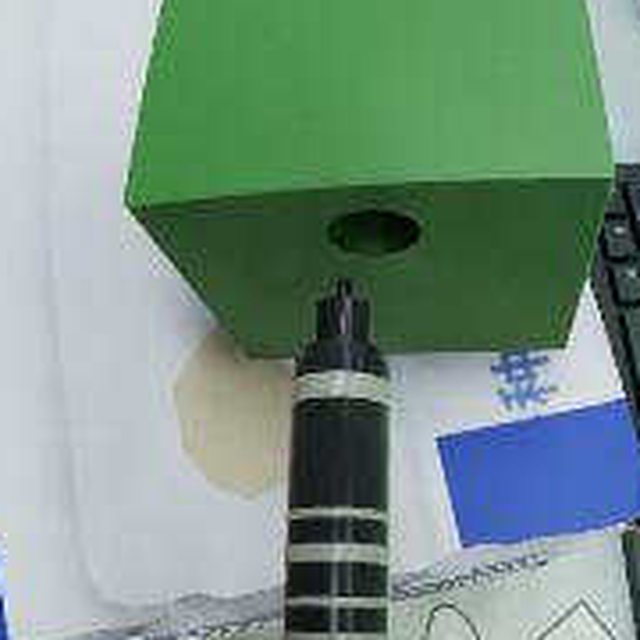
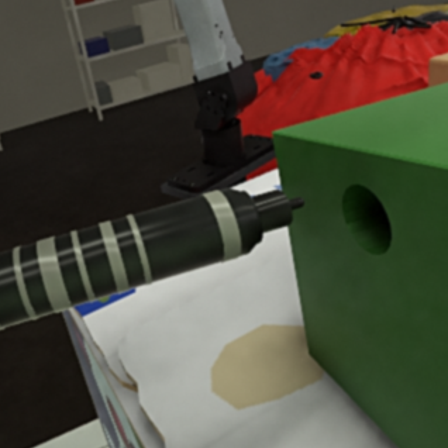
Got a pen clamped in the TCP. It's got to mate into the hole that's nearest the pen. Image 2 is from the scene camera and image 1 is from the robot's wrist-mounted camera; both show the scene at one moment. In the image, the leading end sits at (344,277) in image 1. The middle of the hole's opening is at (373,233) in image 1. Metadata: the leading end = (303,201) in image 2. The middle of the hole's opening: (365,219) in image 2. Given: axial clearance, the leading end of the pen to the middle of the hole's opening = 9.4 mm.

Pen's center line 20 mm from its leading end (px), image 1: (340,425)
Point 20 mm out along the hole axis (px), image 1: (372,367)
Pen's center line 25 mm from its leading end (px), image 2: (173,239)
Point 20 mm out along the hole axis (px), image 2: (262,250)
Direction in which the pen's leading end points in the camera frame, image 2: [0.96, -0.27, 0.09]
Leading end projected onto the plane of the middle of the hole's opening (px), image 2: (350,187)
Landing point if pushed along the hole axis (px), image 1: (346,215)

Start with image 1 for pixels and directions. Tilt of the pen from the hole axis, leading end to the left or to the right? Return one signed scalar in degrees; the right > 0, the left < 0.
0

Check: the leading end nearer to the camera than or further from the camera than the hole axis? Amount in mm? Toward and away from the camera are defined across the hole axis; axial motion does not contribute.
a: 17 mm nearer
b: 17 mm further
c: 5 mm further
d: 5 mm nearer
d

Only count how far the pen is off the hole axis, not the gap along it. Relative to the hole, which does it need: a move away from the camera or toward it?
away

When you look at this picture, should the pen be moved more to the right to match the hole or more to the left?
right

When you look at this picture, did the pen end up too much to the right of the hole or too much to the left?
left

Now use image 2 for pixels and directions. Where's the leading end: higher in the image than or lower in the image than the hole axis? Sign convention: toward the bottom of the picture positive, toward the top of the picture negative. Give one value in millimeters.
-6

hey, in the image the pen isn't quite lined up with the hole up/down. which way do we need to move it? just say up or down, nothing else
down
